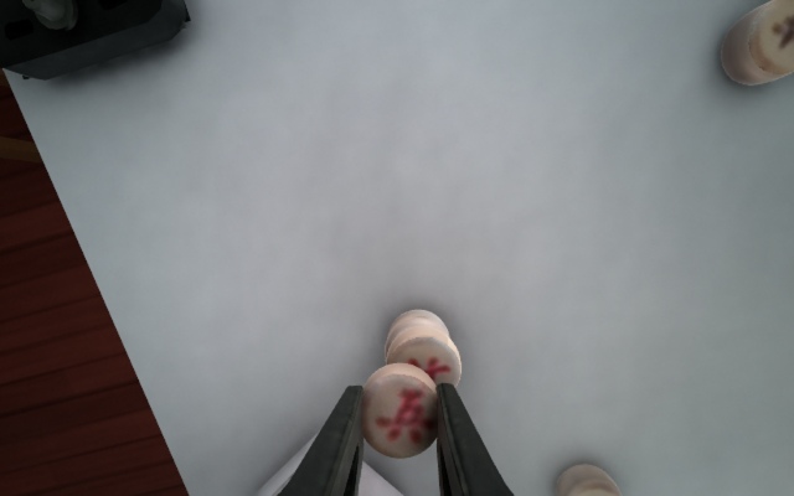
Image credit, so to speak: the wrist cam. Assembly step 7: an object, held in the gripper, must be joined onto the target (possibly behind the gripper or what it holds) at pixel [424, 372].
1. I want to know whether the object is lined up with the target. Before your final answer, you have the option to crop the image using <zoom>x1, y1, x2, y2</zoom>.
<zoom>300, 276, 520, 496</zoom>
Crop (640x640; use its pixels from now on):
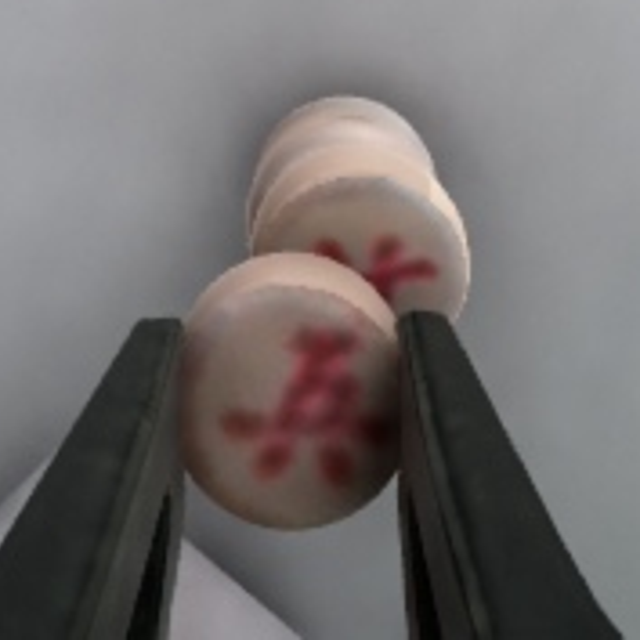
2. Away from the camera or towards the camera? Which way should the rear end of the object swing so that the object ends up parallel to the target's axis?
away
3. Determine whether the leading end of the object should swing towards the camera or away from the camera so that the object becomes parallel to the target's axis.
towards
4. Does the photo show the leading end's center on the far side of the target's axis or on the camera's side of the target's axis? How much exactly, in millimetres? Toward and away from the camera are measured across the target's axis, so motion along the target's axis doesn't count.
far side, 7.7 mm
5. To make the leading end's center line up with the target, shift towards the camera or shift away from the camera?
towards
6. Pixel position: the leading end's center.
(291, 361)
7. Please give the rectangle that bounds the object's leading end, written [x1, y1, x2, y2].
[179, 248, 404, 476]
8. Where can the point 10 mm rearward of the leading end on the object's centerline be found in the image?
(290, 410)
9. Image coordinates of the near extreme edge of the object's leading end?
(284, 247)
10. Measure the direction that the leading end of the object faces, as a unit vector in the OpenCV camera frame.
[0.03, 0.03, 1.00]
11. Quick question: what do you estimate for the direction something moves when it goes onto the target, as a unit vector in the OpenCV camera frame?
[0.02, -0.14, 0.99]
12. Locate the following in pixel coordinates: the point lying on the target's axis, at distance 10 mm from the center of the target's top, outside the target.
(368, 333)
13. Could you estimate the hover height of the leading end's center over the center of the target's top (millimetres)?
3.5 mm
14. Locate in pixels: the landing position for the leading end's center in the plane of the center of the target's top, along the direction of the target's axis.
(291, 342)
